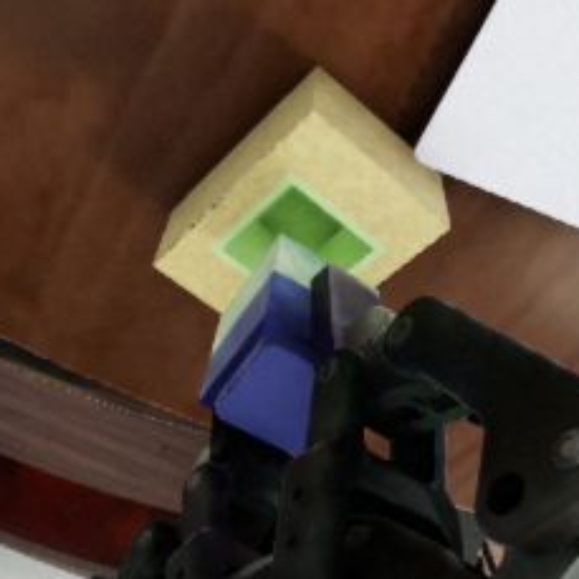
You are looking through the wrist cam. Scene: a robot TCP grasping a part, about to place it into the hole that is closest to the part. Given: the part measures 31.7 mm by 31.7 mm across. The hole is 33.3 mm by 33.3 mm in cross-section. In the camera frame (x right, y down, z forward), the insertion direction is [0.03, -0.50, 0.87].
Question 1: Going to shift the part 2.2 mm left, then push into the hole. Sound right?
Not yet. Swing the part's tail end 9° farther from the camera, pivoting on its leading end. Turn it 10° clockwise, as seen from its tail end. Then make that move, and slide it straight in.
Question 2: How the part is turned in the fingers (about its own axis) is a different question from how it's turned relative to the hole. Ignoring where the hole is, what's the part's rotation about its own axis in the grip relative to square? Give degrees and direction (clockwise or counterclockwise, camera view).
9° counterclockwise
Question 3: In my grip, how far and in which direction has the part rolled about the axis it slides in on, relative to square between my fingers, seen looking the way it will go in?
9° counterclockwise
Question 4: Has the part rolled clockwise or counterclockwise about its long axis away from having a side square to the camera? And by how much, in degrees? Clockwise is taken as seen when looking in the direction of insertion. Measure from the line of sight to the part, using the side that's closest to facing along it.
Clockwise, 27°
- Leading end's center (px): [298, 302]
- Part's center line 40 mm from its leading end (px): [289, 394]
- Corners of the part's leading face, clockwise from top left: [280, 232], [378, 289], [315, 365], [221, 314]
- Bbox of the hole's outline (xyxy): [220, 184, 374, 307]
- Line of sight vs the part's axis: 33°
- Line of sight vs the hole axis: 37°
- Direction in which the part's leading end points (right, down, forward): [0.01, -0.35, 0.94]
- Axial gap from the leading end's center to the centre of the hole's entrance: 24.0 mm
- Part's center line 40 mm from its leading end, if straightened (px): [287, 413]
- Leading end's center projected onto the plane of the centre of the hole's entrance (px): [304, 250]
